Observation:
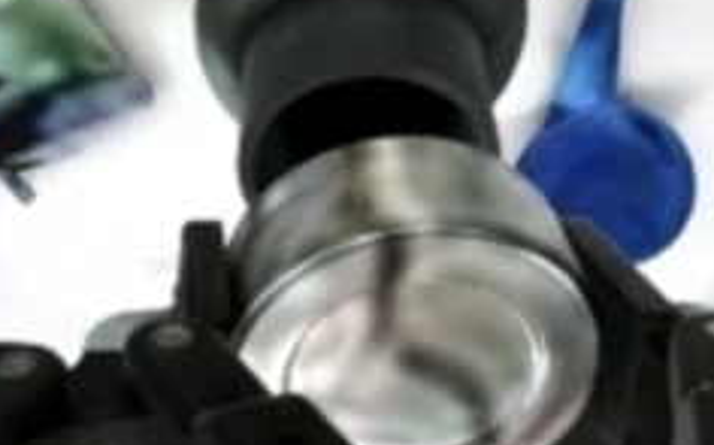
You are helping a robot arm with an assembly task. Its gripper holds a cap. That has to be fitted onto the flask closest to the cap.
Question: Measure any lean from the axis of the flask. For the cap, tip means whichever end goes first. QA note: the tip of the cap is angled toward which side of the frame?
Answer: Left
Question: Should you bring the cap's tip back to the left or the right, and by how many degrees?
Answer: The right, 6°
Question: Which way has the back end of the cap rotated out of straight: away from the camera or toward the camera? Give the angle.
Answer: Toward the camera, 7°
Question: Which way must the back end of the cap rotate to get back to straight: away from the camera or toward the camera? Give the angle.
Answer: Away from the camera, 7°
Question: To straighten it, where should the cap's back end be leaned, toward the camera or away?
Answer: It should be leaned away from the camera.
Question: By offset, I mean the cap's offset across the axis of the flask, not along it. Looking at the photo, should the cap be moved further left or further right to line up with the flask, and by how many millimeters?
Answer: Further left, 2.2 mm
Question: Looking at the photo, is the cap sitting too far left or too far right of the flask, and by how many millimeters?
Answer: Too far right, 2.2 mm
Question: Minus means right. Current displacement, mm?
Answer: -2.2 mm
